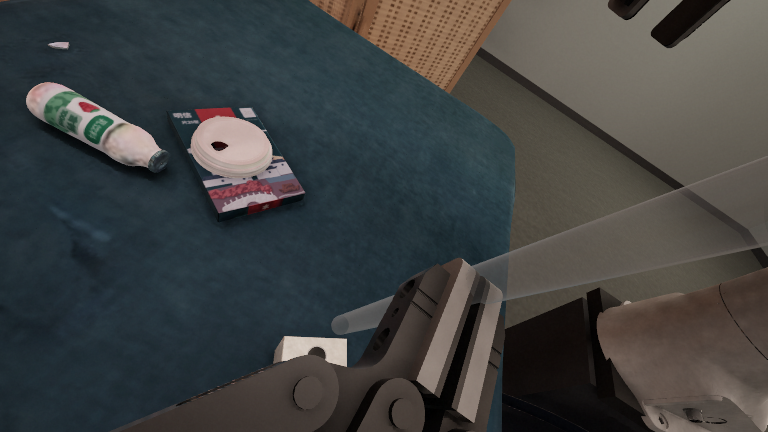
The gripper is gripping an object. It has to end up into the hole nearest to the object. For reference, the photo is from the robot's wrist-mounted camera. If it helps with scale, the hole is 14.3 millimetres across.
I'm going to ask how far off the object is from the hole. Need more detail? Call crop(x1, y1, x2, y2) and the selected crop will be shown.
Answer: crop(290, 290, 390, 390)
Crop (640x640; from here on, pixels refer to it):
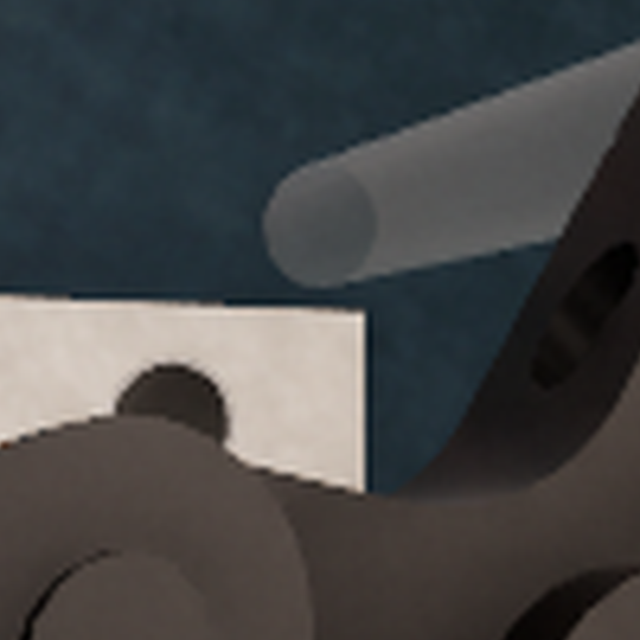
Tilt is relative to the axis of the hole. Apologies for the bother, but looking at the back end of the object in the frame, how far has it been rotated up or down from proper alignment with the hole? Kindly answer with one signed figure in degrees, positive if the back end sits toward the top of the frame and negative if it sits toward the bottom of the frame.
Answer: -11°
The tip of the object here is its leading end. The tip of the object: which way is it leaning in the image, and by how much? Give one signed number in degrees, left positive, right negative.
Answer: 2°
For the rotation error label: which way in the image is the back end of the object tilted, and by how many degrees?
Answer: Right, 2°
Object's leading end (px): (321, 224)
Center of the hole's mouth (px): (170, 426)
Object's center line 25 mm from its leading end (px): (416, 197)
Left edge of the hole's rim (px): (111, 420)
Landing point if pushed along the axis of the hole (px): (140, 400)
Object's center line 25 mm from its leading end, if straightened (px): (410, 137)
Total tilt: 11 degrees
